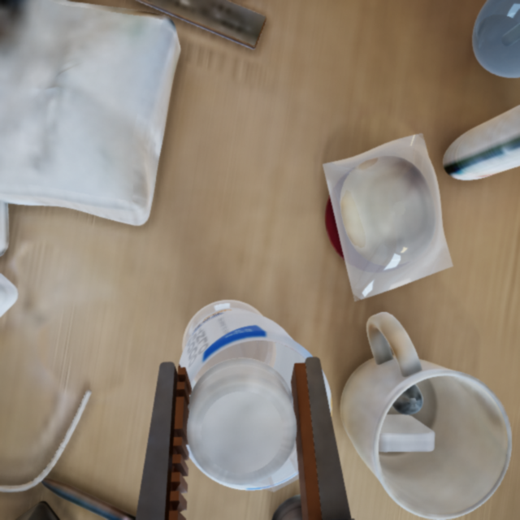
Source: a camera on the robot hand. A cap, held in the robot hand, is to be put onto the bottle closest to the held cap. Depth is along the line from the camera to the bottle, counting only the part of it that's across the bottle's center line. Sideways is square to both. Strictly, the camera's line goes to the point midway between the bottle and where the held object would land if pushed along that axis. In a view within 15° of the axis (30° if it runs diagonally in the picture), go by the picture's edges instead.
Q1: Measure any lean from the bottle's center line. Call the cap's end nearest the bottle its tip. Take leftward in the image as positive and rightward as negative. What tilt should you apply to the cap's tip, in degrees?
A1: 5°
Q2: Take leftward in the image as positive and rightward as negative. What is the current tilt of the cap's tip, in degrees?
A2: -5°
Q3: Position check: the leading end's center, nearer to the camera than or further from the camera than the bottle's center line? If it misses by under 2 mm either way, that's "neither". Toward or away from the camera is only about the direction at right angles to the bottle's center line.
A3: nearer
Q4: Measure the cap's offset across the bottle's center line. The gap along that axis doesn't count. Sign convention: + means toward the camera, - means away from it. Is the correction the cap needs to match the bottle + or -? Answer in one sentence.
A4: The correction is -.
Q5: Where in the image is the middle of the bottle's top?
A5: (272, 450)
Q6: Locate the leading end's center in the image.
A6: (241, 410)
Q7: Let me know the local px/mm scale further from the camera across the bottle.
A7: 3.3
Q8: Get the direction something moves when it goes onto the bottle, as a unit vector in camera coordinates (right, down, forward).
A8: [-0.14, 0.02, 0.99]
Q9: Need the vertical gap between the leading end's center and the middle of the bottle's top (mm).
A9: 4.2
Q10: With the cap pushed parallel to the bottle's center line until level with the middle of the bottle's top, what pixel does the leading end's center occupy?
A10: (239, 406)
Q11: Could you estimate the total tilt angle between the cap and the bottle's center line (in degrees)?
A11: 5
